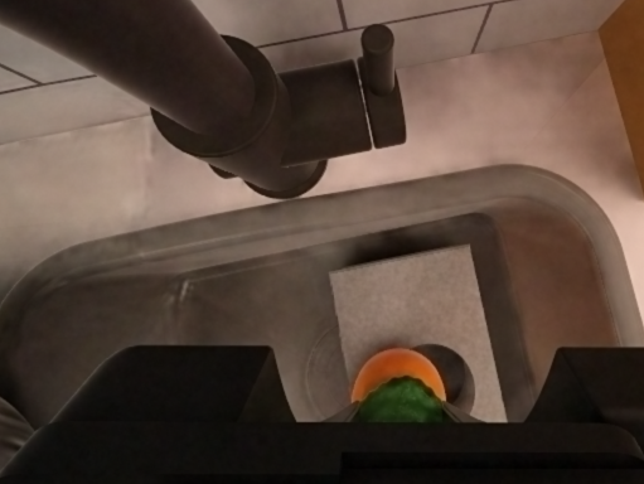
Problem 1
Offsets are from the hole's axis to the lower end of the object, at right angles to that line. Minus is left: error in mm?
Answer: -13 mm
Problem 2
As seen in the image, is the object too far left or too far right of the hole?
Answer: Too far left
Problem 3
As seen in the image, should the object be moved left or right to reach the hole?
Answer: Right
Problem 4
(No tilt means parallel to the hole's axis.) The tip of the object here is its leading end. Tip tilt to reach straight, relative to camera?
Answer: 3° toward the camera.
